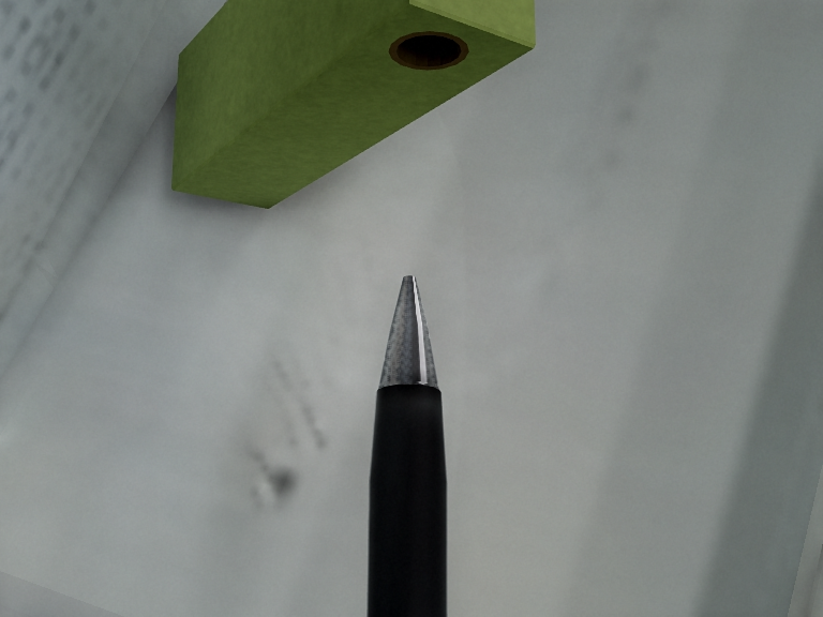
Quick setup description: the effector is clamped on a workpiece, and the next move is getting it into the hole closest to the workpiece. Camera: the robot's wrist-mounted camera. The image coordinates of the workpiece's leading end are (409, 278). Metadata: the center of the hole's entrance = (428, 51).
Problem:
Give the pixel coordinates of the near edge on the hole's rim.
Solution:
(429, 35)
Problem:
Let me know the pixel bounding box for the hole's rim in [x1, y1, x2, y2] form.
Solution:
[396, 35, 461, 66]
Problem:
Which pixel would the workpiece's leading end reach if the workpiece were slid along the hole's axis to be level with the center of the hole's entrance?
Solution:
(408, 42)
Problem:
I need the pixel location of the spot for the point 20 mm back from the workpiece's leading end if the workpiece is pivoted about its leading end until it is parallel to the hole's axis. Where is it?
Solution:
(409, 436)
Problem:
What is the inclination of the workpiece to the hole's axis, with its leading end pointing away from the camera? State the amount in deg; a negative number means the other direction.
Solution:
7
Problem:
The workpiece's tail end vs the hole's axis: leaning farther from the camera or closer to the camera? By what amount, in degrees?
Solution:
7° closer
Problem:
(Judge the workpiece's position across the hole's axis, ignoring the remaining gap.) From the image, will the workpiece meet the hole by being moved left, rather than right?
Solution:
No
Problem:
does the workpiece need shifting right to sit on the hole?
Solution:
yes
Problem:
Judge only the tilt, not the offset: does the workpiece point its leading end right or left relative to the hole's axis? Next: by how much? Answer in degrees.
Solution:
0°
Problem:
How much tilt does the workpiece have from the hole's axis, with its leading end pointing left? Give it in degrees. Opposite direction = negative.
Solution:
0
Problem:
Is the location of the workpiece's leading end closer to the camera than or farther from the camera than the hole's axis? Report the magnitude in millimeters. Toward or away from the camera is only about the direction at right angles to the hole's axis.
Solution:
2.7 mm closer
